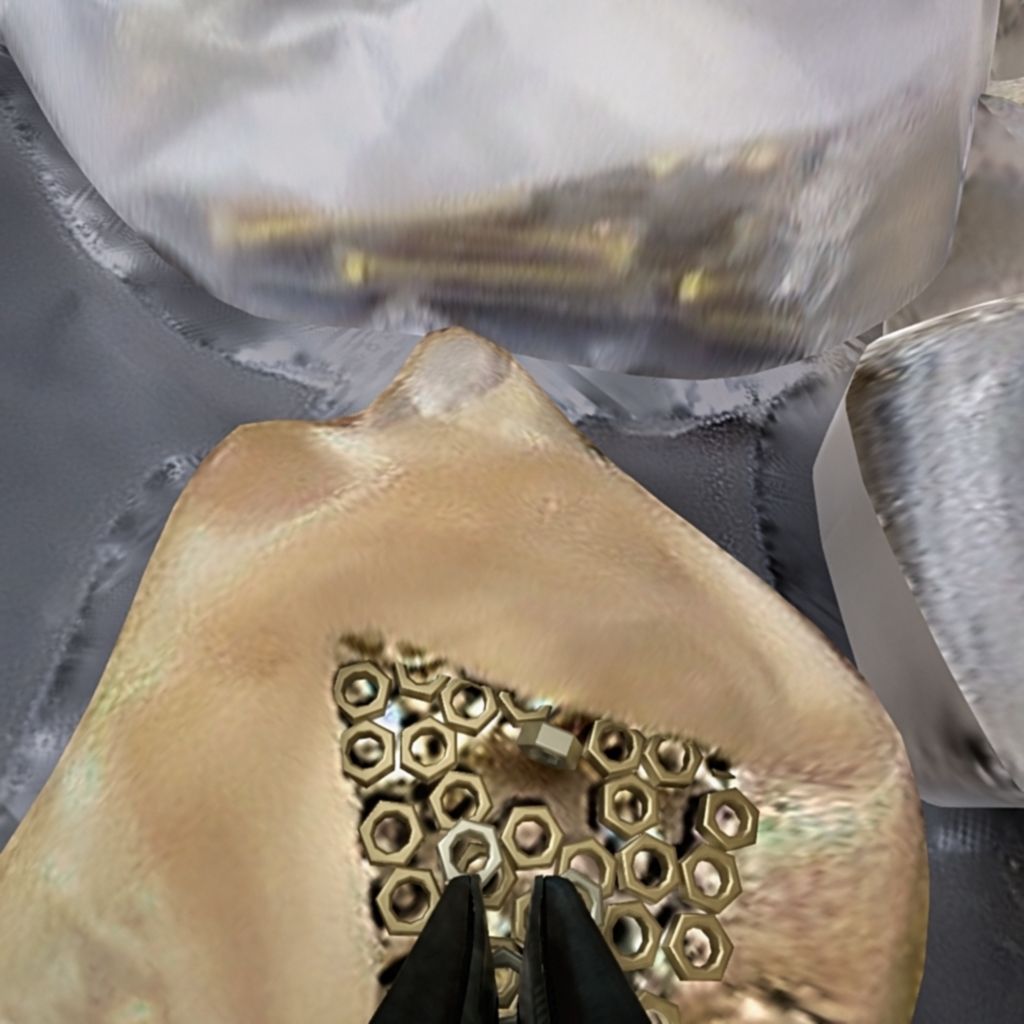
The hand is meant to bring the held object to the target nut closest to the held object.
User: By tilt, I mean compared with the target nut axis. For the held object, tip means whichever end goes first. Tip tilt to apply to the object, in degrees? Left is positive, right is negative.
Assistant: +8.1°
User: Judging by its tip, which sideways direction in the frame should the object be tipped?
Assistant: Left
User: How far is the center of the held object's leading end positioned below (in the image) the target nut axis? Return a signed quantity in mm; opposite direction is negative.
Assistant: +1.8
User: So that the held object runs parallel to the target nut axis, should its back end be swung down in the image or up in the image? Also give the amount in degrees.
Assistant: 3.6 degrees up
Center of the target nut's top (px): x=493, y=971
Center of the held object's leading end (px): x=503, y=989
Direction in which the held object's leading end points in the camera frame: [0.00, 0.43, 0.91]
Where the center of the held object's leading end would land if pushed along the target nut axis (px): x=492, y=987
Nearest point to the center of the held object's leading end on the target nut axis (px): x=504, y=971
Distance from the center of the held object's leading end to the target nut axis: 1.8 mm
